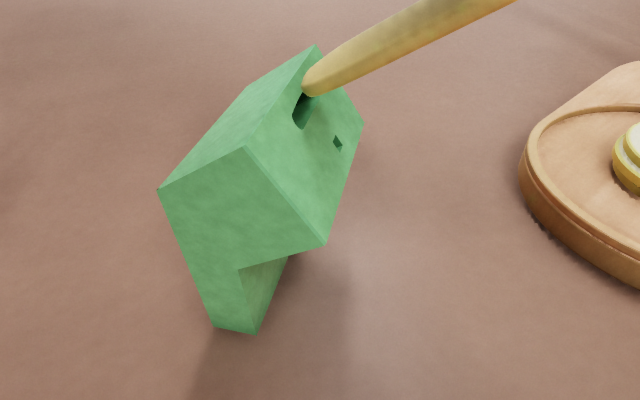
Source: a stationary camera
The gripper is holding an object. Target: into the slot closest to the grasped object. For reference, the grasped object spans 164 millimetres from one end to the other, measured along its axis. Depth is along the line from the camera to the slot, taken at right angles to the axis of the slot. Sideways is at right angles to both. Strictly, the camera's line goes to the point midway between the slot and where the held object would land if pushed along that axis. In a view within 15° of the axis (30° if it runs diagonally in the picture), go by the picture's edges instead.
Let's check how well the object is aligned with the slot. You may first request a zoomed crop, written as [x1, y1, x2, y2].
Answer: [180, 0, 500, 320]
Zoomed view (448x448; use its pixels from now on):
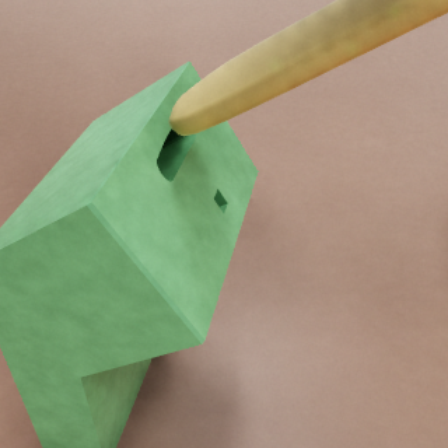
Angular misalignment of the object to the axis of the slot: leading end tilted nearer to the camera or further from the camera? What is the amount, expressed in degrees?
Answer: 11° further
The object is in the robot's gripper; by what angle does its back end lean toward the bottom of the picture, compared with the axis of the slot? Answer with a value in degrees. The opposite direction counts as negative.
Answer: +2
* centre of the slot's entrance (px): (179, 140)
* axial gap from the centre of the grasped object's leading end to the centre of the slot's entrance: 2.5 mm
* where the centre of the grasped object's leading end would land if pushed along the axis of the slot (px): (169, 116)
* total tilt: 11°
